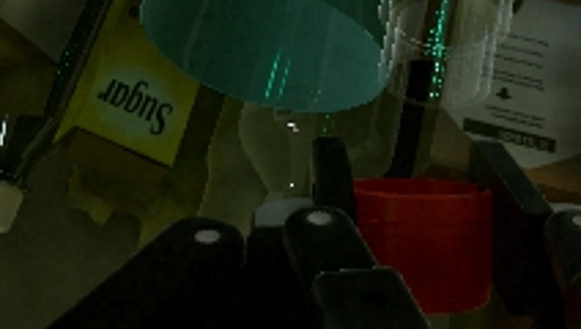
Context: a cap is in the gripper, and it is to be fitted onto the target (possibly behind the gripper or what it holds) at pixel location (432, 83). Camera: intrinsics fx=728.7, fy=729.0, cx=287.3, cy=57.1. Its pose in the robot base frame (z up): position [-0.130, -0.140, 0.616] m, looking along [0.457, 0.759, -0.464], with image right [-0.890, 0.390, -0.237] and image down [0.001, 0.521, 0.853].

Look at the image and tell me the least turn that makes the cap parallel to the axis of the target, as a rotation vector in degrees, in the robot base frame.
[28, 0, 0]
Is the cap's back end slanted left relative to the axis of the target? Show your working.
Leading end at (415, 186)
20 mm back along its center line: (414, 281)
If it were straight, that would be at (399, 279)
The difference has a component of 15.5 px right
At about 4.98 px/mm, that's 15.5 / 4.98 = 3.1 mm
Its back end leans asin(3.1 / 20) = 9° that way, so its leading end points left
Final answer: no
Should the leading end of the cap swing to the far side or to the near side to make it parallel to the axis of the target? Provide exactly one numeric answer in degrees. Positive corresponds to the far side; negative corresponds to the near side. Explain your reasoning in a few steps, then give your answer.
If it were straight, the cap would be seen about 70° from end-on
It's seen about 97° from end-on
Its back end leans 97 - 70 = 27° to the far side, so its leading end points to the near side
Final answer: 27
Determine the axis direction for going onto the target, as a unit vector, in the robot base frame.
[0.00, 0.00, -1.00]
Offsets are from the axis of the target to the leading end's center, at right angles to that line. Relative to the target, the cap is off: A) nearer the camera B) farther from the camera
A
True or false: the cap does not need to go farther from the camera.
False
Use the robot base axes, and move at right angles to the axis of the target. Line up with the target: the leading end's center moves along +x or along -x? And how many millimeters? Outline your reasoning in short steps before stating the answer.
Move right ≈ 0.0 mm, along [-0.95, 0.31, 0.00]
Move to the far side ≈ 2.9 mm, along [0.31, 0.95, 0.00]
x: 0.0 × -0.95 + 2.9 × 0.31 = 0.9 mm
Final answer: +x, 0.9 mm
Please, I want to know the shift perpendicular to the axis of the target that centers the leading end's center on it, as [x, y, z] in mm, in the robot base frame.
[0.9, 2.8, 0.0]
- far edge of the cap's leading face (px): (411, 178)
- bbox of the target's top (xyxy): [377, 54, 489, 109]
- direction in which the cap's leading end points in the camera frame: [0.02, -1.00, 0.05]
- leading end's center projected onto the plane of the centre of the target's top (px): (433, 77)
